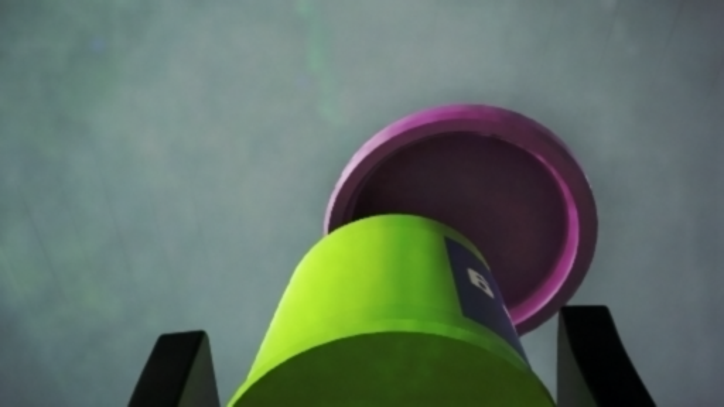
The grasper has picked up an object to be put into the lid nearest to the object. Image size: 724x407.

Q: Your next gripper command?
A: Swing the object's back end 6° left, pivoting on its leading end. Shift the object 11 mm right and 10 mm to the near side. Then push it straight in.

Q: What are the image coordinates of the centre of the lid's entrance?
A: (456, 240)

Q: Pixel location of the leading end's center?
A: (389, 303)

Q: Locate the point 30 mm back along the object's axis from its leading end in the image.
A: (394, 402)

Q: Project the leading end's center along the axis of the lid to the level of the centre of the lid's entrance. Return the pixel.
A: (394, 279)
